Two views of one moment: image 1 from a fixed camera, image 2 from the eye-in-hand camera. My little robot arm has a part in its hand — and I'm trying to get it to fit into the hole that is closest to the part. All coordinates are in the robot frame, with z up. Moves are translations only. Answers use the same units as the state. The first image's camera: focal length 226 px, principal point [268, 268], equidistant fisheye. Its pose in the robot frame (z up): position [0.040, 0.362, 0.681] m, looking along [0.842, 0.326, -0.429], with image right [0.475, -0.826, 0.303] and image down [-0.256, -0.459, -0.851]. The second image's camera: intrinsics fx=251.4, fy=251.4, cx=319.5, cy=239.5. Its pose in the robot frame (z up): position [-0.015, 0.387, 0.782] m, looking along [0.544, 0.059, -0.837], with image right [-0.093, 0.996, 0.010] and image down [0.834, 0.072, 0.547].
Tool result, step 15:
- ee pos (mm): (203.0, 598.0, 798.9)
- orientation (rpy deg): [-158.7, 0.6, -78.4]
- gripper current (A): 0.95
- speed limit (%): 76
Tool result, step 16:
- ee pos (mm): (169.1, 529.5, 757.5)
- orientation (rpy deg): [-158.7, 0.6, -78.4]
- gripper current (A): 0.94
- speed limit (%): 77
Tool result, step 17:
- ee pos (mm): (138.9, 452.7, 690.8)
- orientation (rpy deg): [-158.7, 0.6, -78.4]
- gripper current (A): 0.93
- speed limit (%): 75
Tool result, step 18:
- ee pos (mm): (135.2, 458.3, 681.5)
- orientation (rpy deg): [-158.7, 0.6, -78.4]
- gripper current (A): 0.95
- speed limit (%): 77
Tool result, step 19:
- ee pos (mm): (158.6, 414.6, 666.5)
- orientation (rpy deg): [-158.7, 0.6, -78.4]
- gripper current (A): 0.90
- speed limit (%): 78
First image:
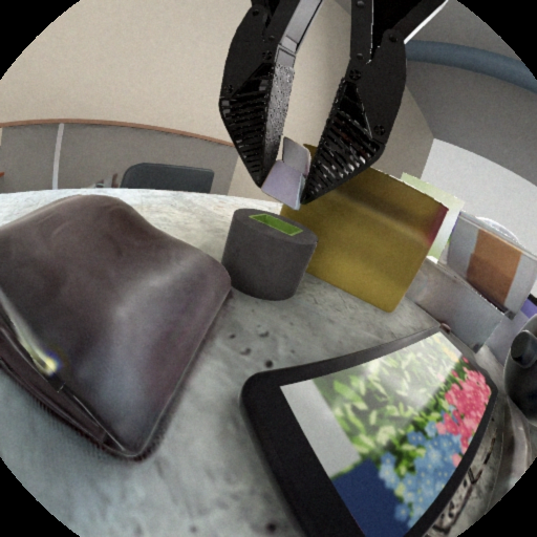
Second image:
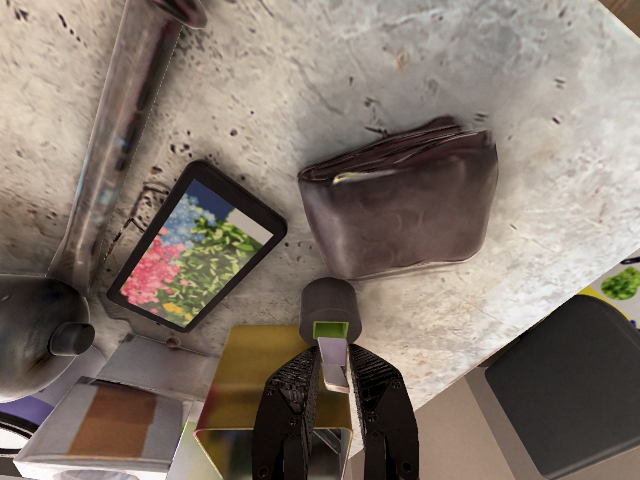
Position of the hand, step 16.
(169.1, 529.5, 757.5)
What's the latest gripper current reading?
0.90 A
